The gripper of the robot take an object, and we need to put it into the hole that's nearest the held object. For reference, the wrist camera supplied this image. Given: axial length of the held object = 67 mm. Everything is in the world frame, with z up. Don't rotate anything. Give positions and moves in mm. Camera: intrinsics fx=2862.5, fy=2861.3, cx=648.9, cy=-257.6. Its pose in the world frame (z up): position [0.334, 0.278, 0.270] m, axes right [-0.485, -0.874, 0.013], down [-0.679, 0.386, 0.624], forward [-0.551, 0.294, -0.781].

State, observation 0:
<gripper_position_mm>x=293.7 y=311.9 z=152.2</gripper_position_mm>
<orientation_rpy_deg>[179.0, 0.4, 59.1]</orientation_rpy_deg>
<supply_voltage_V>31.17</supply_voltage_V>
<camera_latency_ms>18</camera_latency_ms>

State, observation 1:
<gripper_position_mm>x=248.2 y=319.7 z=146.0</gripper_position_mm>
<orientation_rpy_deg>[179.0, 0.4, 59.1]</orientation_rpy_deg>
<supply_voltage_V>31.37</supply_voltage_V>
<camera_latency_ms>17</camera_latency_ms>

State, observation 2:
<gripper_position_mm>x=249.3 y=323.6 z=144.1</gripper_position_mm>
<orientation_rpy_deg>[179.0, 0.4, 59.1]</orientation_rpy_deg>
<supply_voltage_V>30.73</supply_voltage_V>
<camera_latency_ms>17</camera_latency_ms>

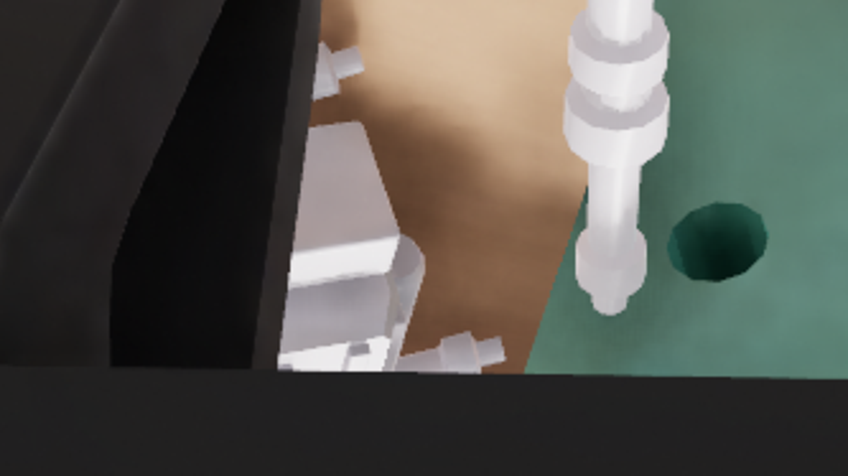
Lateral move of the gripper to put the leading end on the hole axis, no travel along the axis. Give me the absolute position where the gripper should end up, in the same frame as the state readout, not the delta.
x=247.3 y=317.4 z=137.6

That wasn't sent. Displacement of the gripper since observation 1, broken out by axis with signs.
x=1.1 y=3.9 z=-1.9
